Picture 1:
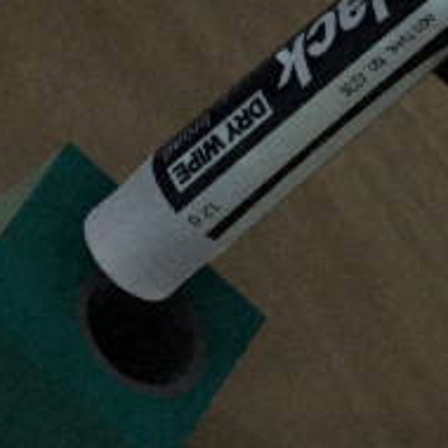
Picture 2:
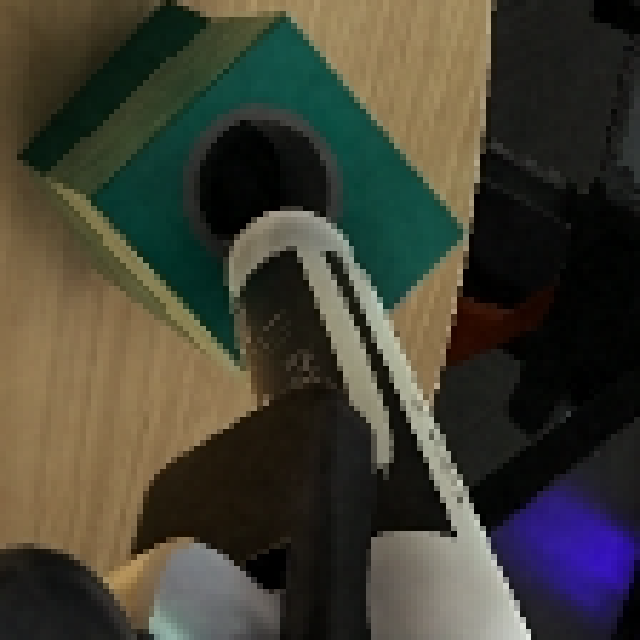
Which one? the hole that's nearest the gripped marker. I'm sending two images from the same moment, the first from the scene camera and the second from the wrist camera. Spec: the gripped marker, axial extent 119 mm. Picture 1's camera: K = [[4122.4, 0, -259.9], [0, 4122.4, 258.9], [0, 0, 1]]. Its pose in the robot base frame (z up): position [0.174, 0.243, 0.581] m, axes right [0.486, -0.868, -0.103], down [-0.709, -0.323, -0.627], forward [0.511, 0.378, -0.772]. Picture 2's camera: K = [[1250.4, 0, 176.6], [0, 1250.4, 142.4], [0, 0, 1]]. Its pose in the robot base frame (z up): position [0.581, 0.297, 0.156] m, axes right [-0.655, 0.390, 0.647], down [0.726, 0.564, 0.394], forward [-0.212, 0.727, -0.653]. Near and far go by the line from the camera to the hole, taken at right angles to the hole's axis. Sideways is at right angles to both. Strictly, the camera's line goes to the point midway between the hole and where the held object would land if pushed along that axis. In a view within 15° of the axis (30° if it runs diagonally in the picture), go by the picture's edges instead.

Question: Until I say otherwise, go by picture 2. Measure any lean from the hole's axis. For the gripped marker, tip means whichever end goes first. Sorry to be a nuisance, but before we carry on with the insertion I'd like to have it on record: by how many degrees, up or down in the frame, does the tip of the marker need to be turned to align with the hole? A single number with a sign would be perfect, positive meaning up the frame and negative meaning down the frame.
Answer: -15°
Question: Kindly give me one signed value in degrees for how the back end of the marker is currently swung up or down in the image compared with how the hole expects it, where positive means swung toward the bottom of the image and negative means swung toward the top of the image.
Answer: +15°
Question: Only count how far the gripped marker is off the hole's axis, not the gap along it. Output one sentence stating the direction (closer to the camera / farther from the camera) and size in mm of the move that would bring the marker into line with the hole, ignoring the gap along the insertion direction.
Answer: Move it 6 mm closer to the camera.
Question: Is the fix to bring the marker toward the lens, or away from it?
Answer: Toward the lens, 6 mm.
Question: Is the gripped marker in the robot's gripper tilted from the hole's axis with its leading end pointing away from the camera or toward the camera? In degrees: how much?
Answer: Away, 9°
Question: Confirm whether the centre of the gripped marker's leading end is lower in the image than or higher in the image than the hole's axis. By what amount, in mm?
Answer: Lower, 10 mm
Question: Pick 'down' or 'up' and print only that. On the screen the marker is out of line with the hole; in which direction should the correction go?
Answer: up
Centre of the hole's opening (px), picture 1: x=140, y=329
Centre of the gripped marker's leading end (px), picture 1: x=126, y=255
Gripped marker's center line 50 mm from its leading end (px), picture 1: x=333, y=78
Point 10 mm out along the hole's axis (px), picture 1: x=172, y=306
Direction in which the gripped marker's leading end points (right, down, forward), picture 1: [-0.58, 0.55, 0.60]
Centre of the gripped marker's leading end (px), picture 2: x=291, y=269
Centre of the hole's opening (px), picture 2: x=265, y=187
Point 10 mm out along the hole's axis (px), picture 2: x=290, y=194
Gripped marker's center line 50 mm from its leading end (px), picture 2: x=347, y=437
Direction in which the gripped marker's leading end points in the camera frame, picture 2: [-0.03, -0.25, 0.97]
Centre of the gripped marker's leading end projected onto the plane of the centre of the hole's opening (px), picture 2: x=280, y=263
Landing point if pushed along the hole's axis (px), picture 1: x=112, y=266
